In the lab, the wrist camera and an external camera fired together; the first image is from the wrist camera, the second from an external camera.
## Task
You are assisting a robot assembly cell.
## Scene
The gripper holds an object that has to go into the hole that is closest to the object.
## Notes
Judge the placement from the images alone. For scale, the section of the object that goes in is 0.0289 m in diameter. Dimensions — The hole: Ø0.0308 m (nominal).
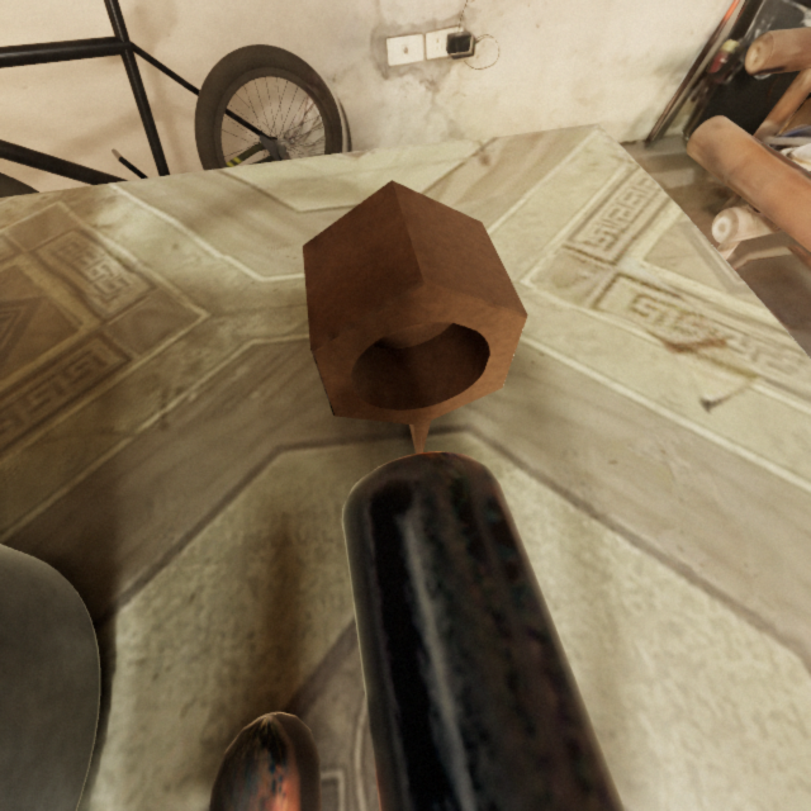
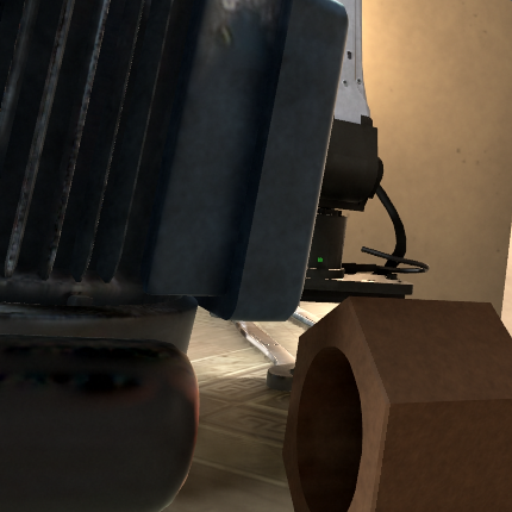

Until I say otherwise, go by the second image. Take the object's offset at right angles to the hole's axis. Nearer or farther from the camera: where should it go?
nearer
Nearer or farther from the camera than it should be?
farther
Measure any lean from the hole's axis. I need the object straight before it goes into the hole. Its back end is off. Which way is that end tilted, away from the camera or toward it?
Toward the camera.
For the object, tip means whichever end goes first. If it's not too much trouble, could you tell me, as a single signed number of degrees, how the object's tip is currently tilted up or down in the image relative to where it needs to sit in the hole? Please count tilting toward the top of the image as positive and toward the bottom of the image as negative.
-2°
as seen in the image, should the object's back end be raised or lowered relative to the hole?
it should be lowered.
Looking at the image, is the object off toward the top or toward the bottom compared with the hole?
It's off toward the top of the image.
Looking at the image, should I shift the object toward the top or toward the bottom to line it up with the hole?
Shift it toward the bottom of the image.
